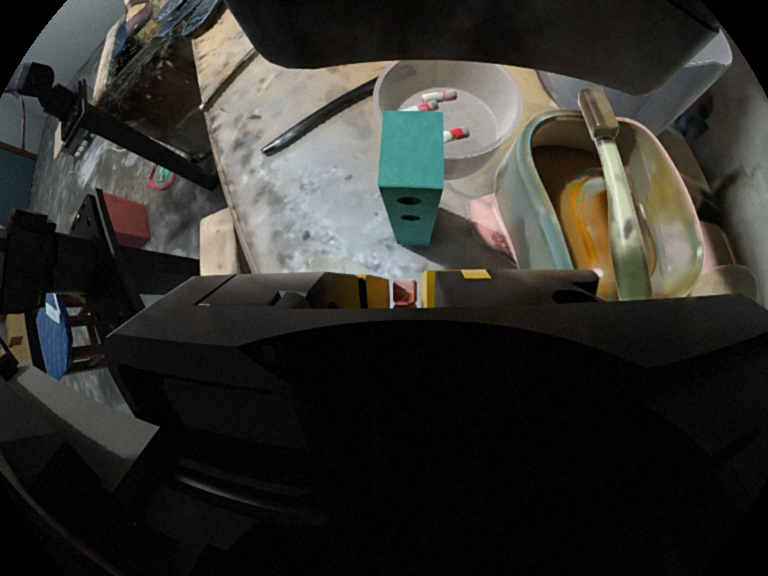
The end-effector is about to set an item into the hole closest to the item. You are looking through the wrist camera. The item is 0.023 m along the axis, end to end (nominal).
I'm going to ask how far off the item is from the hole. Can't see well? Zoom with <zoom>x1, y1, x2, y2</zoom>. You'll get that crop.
<zoom>320, 150, 510, 340</zoom>
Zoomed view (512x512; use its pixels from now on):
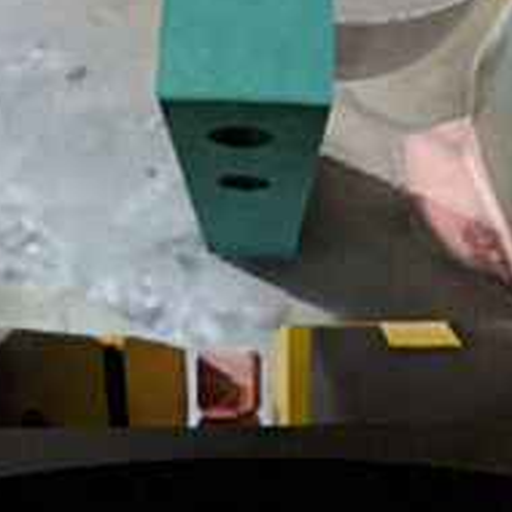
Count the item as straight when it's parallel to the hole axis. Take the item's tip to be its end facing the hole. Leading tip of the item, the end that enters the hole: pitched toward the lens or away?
Toward the lens
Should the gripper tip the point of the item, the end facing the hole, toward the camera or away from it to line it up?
Away from it
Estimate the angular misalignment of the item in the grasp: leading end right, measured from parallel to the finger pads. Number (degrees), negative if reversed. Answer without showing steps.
+0.1
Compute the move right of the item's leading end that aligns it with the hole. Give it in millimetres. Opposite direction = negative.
+0.1
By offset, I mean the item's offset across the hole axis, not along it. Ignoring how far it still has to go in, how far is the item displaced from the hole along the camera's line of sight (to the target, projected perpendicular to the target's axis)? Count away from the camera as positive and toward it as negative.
-2.0 mm
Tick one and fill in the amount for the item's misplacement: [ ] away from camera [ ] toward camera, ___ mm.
Toward camera, 2.0 mm
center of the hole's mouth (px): [240, 137]
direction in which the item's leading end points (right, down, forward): [-0.02, -1.00, -0.08]
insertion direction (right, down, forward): [0.06, -1.00, 0.03]
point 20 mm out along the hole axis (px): [233, 284]
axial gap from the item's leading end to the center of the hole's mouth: 28.5 mm
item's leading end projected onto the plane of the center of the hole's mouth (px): [239, 133]
